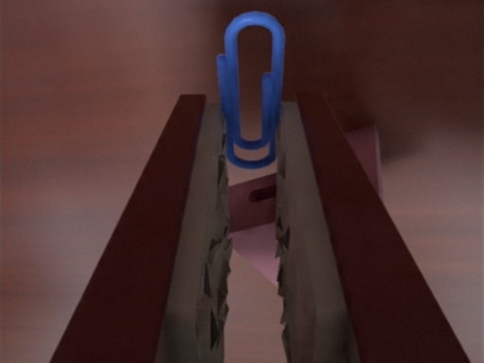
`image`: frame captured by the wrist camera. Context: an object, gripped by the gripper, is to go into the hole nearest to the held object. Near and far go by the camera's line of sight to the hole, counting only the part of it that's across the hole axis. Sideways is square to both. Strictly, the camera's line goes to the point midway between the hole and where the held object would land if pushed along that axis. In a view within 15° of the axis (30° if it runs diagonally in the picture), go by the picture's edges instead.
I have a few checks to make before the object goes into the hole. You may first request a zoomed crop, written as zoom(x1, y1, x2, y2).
zoom(20, 0, 320, 300)
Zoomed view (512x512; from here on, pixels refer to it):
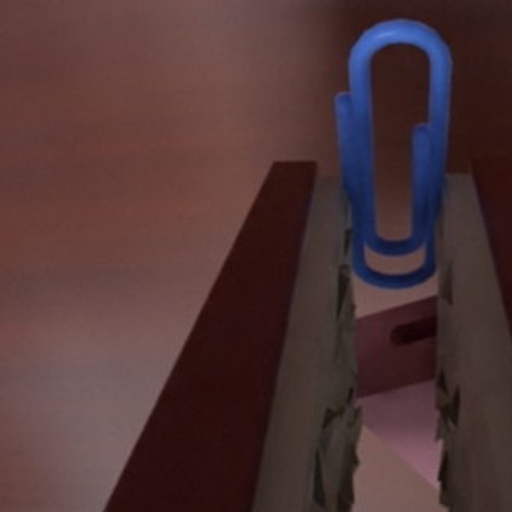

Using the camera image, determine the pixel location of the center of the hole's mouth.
(430, 326)

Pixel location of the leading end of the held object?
(395, 286)

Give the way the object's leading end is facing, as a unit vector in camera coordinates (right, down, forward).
[0.03, 0.56, 0.83]

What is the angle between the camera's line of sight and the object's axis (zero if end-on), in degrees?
35

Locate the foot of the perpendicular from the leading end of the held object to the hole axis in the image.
(397, 287)

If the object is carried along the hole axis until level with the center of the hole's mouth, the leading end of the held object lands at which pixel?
(428, 326)

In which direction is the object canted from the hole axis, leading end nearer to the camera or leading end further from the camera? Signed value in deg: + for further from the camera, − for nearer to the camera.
16

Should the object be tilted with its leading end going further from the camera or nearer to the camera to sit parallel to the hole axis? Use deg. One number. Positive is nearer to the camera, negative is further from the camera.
16

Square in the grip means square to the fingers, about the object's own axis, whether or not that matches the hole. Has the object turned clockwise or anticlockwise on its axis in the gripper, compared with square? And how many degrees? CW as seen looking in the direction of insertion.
1° clockwise

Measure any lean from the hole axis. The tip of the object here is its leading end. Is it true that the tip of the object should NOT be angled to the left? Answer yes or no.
yes

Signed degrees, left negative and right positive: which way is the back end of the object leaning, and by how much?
+21°
